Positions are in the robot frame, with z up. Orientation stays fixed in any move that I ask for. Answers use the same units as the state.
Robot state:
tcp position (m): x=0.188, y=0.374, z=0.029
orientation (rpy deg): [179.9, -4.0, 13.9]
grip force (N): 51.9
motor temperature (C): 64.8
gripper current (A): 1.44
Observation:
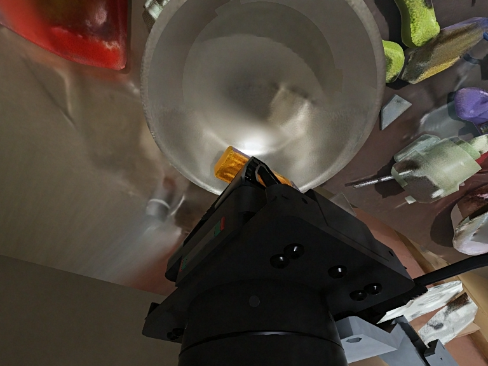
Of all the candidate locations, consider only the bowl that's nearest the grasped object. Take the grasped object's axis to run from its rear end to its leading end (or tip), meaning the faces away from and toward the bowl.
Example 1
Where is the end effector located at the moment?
x=0.188, y=0.374, z=0.029
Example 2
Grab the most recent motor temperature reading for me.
64.8 C
